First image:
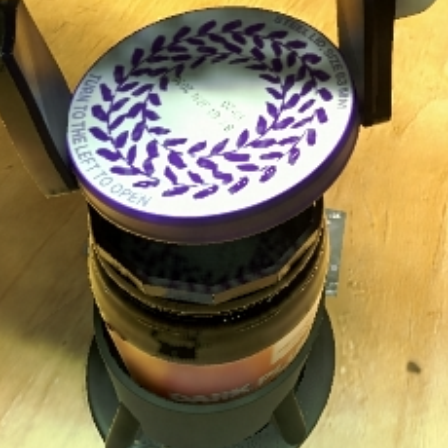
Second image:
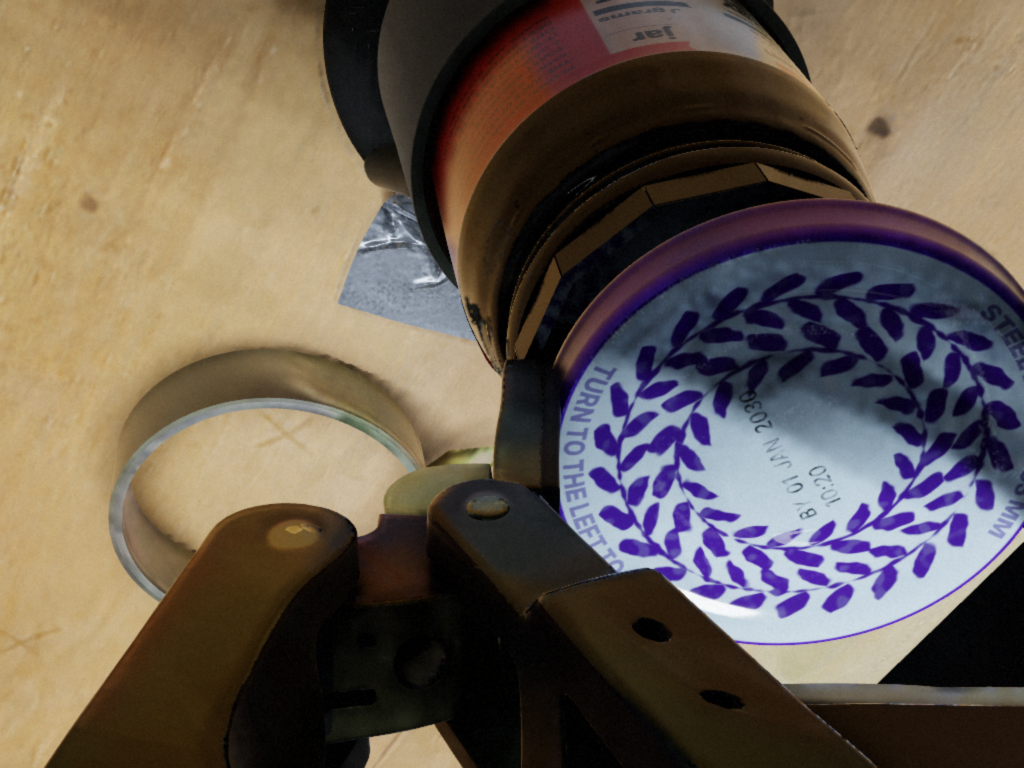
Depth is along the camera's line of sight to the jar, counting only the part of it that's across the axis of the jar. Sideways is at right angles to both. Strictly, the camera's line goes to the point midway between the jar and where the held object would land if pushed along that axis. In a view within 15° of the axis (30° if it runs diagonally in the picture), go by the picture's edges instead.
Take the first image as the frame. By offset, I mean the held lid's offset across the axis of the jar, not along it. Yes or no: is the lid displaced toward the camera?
No

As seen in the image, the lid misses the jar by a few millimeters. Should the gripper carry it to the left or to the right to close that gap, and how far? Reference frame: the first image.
To the left, 3 mm

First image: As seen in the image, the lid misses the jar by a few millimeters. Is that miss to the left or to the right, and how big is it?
To the right, 3 mm

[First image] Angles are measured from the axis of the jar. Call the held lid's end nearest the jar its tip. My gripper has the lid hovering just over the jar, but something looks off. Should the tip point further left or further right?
Further left.

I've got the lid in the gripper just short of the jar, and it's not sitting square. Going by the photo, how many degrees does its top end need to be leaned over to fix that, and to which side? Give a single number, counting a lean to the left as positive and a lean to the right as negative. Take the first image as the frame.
-9°

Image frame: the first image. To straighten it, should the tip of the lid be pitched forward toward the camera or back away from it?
The tip should be pitched back away from the camera.

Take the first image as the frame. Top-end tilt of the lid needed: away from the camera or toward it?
The top end needs tilting 2° toward the camera.
